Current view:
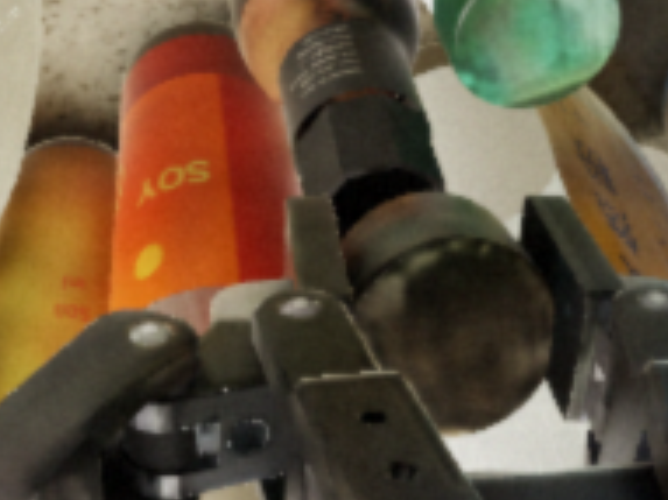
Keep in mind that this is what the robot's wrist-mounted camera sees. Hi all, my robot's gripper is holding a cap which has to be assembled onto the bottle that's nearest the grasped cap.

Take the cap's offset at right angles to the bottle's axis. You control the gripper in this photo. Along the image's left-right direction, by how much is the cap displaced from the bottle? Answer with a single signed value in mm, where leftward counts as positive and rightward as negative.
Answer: -4.5 mm
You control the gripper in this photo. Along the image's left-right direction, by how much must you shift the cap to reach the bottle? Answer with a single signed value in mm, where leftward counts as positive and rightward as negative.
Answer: +4.5 mm
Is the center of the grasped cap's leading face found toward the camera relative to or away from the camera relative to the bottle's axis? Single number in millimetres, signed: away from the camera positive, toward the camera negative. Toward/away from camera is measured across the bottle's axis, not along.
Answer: -5.8
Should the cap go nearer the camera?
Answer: No
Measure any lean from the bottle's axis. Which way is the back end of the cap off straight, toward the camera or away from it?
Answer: Toward the camera, by 25°.
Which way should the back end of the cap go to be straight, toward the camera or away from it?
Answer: Away from the camera, by 25°.
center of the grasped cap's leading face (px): x=425, y=285
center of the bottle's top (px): x=381, y=216
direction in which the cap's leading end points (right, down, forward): [-0.01, -0.26, 0.96]
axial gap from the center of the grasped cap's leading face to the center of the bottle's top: 25.1 mm
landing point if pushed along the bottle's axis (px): x=398, y=189
